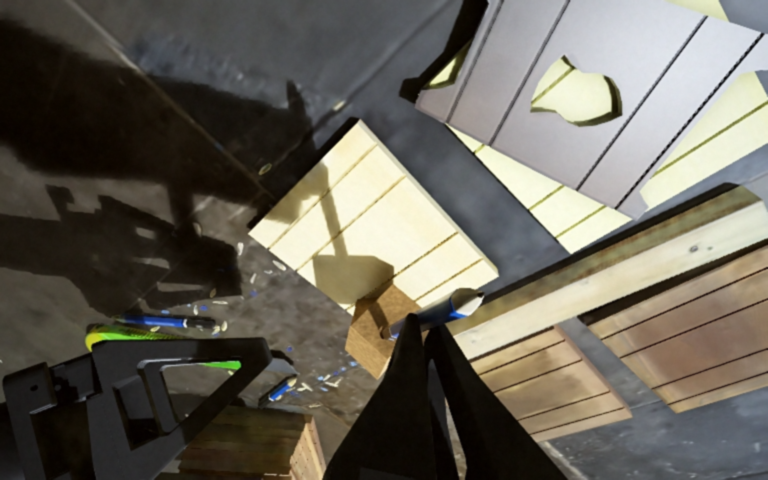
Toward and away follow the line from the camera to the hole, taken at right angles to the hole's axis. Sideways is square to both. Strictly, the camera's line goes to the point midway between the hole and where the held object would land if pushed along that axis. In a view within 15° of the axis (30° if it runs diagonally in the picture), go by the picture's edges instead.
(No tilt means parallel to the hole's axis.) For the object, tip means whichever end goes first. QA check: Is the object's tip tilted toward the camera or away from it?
The tip is tilted 15.9° away from the camera.

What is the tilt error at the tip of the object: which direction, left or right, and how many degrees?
Left, 7.3°

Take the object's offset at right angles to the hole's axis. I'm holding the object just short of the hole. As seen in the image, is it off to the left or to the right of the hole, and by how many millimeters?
To the right, 1.7 mm

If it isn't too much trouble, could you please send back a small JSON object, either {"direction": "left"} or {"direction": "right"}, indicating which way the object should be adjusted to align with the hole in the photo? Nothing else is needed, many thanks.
{"direction": "left"}
